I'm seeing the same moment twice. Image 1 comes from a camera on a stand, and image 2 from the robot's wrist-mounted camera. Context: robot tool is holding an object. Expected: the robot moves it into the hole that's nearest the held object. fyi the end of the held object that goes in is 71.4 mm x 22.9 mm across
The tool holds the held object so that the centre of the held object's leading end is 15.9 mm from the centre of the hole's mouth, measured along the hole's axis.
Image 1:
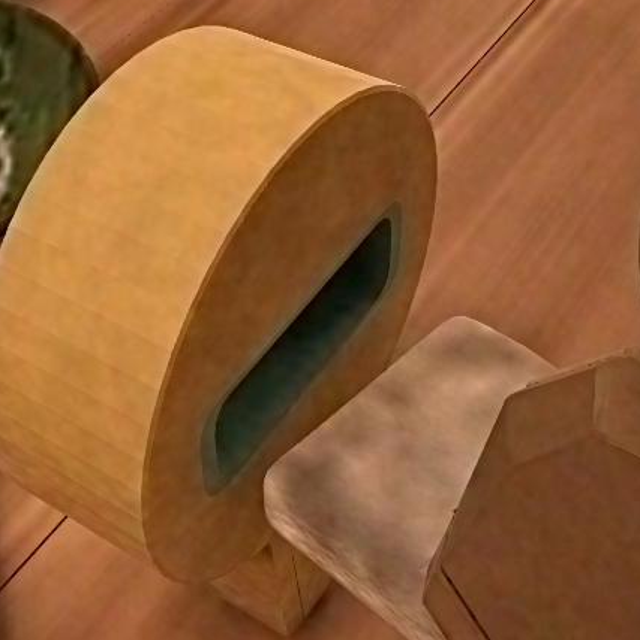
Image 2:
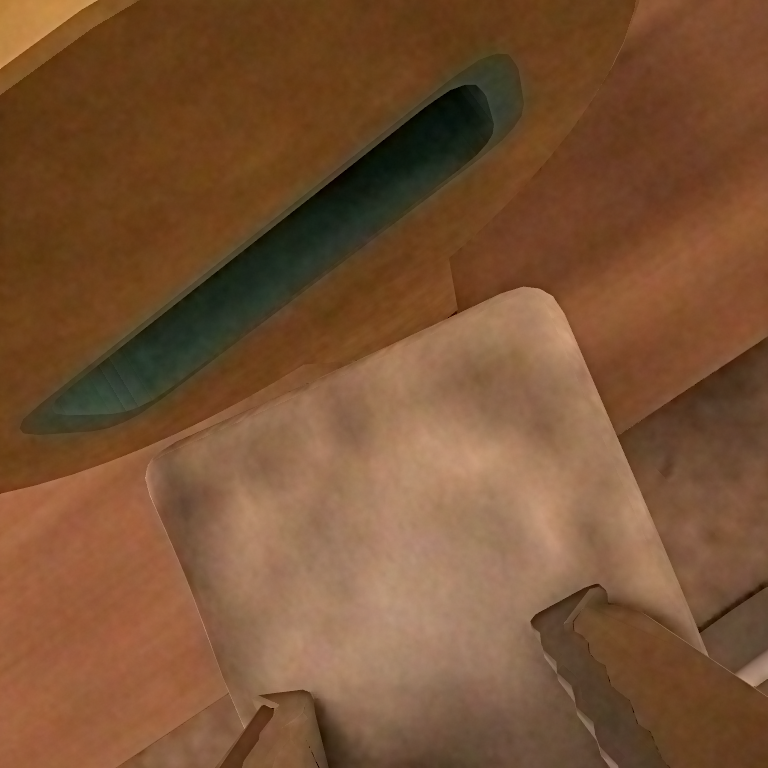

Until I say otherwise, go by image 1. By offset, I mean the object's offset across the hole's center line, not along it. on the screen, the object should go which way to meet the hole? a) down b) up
b
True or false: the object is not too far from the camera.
False
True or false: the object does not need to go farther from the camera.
True
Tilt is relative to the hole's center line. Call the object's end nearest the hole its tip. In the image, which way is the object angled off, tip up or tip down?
Tip up
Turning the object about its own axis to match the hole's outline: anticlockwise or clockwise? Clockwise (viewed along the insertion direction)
Clockwise
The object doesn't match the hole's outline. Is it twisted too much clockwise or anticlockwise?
anticlockwise
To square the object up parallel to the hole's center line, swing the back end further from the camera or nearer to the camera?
Further
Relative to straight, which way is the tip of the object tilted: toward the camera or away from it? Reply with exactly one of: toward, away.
away
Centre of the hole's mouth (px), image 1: (309, 342)
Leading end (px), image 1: (360, 406)
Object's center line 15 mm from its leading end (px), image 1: (409, 442)
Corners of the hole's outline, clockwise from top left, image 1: (393, 206), (388, 286), (219, 489), (212, 411)
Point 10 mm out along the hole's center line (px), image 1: (346, 359)
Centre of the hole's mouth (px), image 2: (277, 270)
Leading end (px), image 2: (339, 370)
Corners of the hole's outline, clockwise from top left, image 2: (28, 416), (477, 66), (498, 140), (137, 413)
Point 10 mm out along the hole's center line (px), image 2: (313, 324)
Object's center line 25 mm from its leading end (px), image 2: (399, 515)
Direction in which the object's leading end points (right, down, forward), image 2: [-0.38, -0.92, 0.09]
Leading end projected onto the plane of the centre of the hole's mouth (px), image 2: (287, 291)
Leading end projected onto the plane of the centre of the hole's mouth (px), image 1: (303, 378)
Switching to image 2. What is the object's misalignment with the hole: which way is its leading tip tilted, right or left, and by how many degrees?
Right, 11 degrees
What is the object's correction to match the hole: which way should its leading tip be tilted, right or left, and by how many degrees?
Left, 11 degrees
